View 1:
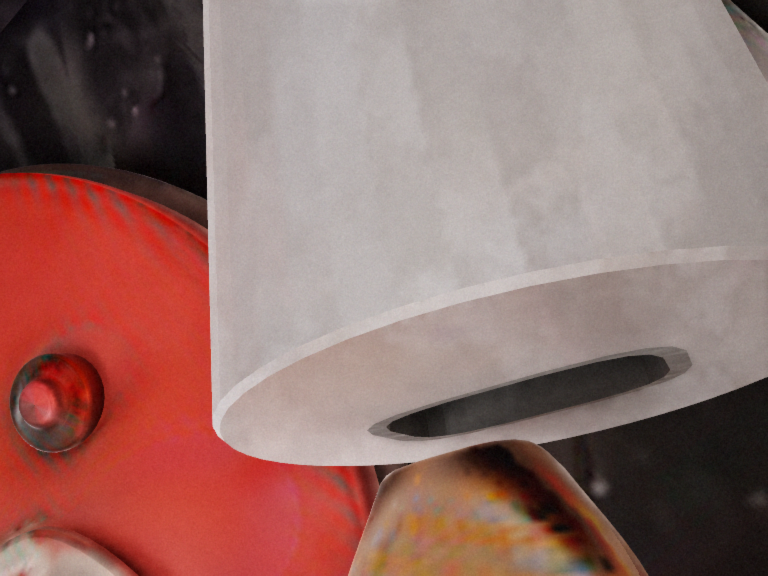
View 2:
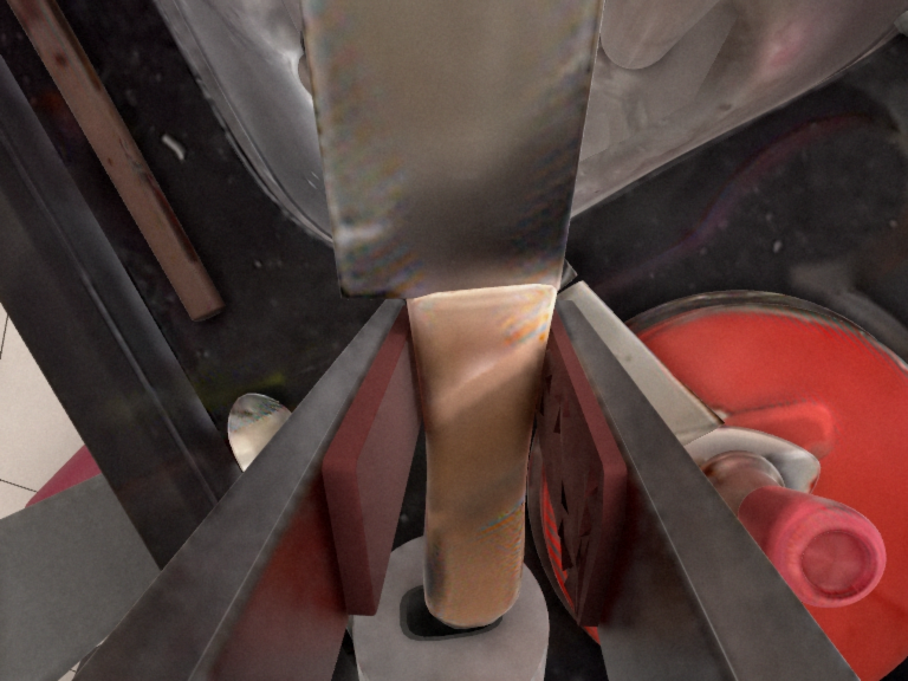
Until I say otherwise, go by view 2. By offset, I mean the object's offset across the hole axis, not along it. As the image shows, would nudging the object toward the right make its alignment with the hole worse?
Yes

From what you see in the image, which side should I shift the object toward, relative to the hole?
The left

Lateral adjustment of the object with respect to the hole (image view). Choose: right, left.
Left

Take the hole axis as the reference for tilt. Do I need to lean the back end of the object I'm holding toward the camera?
No.

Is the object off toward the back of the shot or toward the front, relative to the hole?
Toward the front

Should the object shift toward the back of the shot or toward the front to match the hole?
Toward the back
